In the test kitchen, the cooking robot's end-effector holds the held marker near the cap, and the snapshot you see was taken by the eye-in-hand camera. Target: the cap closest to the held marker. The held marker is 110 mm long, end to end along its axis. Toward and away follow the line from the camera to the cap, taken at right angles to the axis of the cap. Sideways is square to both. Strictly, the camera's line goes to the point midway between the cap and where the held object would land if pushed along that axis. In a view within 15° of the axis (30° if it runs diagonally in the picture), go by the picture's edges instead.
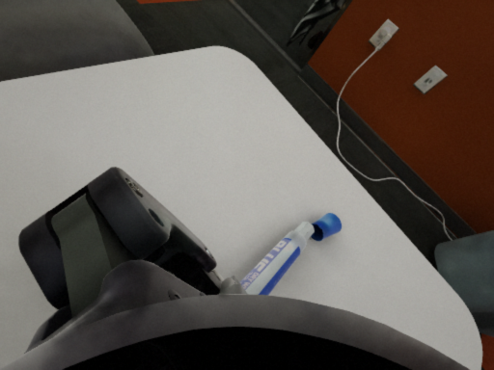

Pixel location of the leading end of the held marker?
(307, 228)
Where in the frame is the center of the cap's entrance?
(315, 232)
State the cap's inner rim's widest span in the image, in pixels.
18 px
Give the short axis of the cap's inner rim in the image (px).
12 px
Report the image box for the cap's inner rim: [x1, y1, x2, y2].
[308, 224, 322, 240]
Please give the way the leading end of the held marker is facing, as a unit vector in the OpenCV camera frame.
[0.59, -0.35, 0.73]
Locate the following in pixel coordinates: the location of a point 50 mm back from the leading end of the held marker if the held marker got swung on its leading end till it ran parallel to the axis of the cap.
(261, 252)
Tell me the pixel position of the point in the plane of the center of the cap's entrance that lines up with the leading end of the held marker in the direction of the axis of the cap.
(312, 225)
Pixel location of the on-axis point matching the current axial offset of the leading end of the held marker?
(309, 235)
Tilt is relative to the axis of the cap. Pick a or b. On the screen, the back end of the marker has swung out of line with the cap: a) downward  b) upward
a
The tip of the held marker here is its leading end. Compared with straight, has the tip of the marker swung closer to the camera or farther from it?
farther
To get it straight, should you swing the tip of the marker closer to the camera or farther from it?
closer
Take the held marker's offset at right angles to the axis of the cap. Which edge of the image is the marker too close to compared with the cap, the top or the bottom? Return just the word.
top
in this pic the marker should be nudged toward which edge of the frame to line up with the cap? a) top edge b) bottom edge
b
